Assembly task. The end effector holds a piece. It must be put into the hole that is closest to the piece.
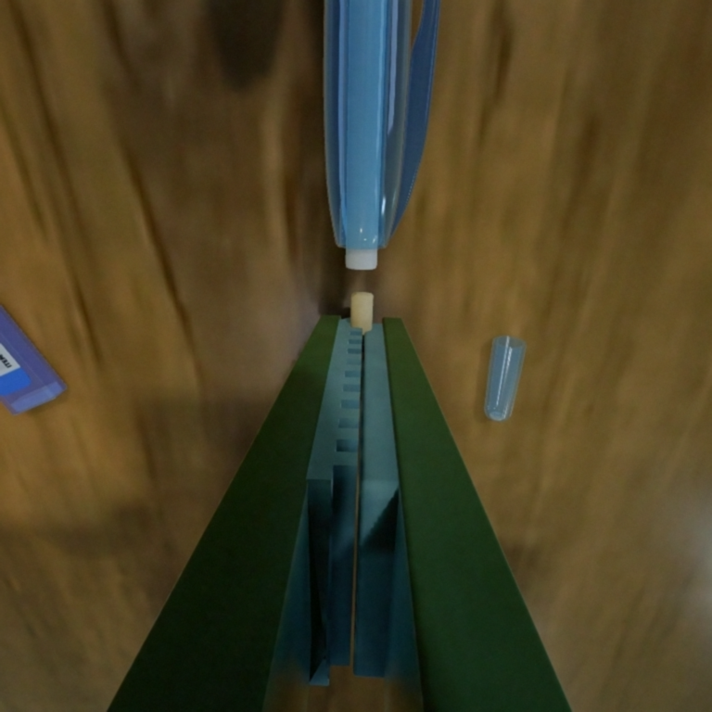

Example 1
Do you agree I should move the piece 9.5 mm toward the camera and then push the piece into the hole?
No. Tilt the piece's rear end 5° away from the camera, pivoting on its leading end. Then make that move, and guide it straight in.
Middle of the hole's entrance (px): [361, 267]
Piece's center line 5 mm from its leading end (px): [361, 323]
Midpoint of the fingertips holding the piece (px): [358, 380]
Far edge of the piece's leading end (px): [362, 292]
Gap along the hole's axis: 5.7 mm
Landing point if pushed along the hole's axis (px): [363, 257]
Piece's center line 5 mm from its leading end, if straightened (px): [361, 323]
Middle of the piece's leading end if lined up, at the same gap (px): [360, 307]
